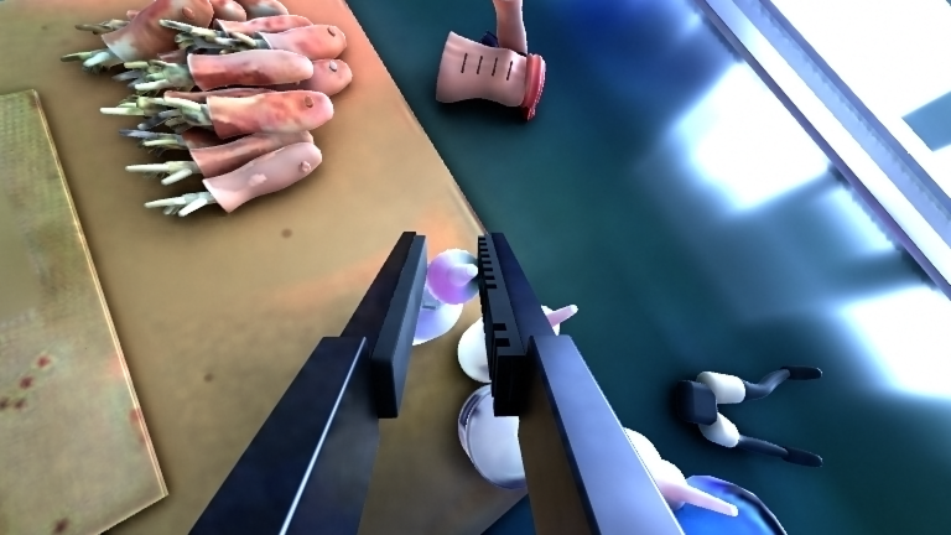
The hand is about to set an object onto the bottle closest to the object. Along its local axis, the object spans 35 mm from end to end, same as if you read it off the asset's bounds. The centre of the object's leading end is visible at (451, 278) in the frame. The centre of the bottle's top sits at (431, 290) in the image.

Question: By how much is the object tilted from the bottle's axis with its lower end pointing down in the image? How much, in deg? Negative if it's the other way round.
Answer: -12.6
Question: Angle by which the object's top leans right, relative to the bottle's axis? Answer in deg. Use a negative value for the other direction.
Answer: -0.3
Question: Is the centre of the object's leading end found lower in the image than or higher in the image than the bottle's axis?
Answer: lower
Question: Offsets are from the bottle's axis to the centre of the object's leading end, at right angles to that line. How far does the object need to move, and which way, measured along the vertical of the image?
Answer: 1.5 mm toward the top
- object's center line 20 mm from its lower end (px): (460, 274)
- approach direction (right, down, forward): [-0.19, 0.30, 0.93]
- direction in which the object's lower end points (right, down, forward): [-0.19, 0.08, 0.98]
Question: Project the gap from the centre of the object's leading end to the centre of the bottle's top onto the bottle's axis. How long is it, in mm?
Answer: Hard to tell when looking along the axis: probably 15 to 29 mm. A look from the side would help.
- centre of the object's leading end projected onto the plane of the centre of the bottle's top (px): (443, 295)
